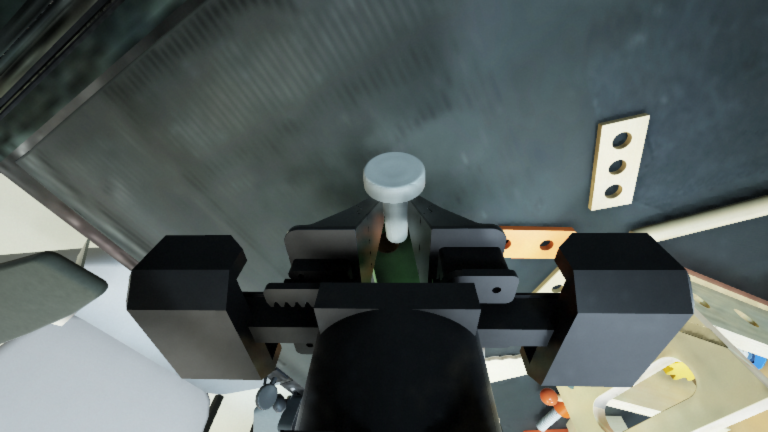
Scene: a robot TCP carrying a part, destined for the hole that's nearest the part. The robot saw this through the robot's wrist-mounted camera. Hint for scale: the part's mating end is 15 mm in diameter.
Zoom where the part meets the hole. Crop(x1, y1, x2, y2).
crop(350, 170, 450, 270)
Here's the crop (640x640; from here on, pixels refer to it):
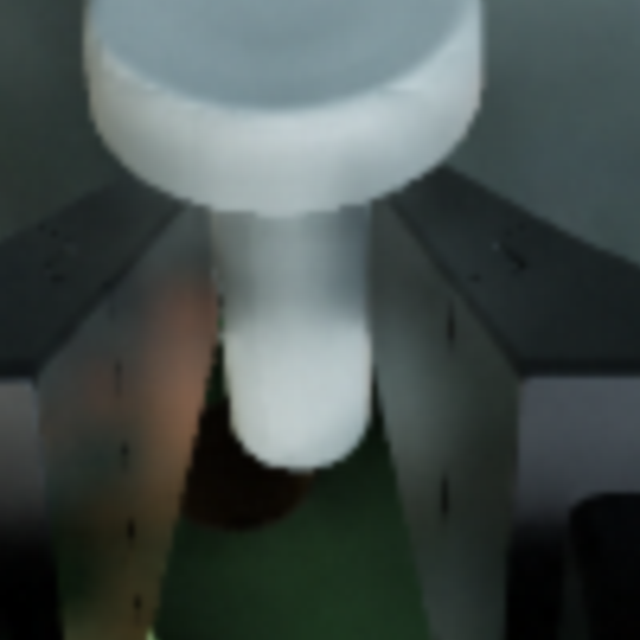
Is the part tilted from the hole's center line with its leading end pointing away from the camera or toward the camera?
toward
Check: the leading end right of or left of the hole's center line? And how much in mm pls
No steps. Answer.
right, 6.7 mm
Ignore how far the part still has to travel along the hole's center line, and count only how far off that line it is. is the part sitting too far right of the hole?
yes
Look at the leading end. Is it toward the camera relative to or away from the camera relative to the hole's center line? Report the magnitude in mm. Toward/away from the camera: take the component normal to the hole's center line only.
away, 1.6 mm
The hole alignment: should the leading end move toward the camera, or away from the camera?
toward
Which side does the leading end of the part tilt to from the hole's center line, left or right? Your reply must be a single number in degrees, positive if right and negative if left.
0
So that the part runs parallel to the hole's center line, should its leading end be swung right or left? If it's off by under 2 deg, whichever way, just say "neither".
neither
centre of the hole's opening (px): (237, 464)
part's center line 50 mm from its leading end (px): (281, 32)
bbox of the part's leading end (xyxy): [232, 367, 368, 471]
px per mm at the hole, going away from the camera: 7.9
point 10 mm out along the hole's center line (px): (232, 405)
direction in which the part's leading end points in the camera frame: [0.06, 0.69, 0.72]
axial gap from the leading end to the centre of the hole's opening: 5.2 mm
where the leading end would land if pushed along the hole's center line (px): (301, 448)
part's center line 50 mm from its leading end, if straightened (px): (286, 52)
